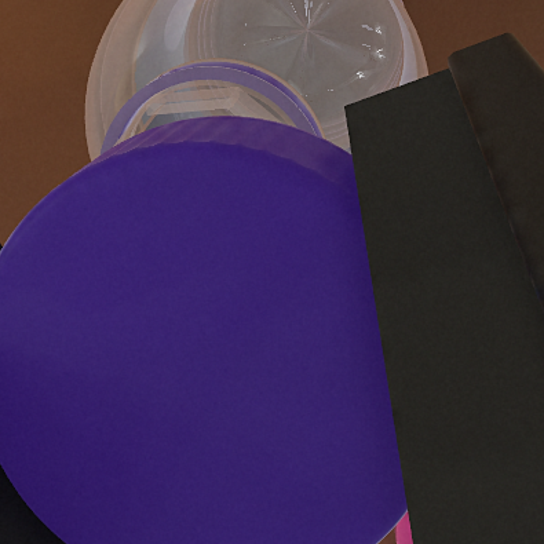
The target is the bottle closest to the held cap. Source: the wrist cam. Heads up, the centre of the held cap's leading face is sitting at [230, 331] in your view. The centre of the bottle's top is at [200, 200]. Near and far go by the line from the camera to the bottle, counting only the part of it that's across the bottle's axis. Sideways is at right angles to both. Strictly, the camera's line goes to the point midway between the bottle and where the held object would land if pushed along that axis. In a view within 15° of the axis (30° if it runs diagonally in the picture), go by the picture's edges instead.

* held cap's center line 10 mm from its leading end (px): [204, 379]
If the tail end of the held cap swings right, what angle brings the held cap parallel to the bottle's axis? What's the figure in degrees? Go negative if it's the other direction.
4
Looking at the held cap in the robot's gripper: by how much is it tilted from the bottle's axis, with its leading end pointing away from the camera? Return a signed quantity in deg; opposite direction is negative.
3
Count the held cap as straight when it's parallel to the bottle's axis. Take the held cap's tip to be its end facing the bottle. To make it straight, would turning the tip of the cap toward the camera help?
Yes
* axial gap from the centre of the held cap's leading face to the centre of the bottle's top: 50.4 mm
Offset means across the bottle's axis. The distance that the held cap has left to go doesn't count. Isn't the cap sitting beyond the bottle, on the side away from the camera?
No
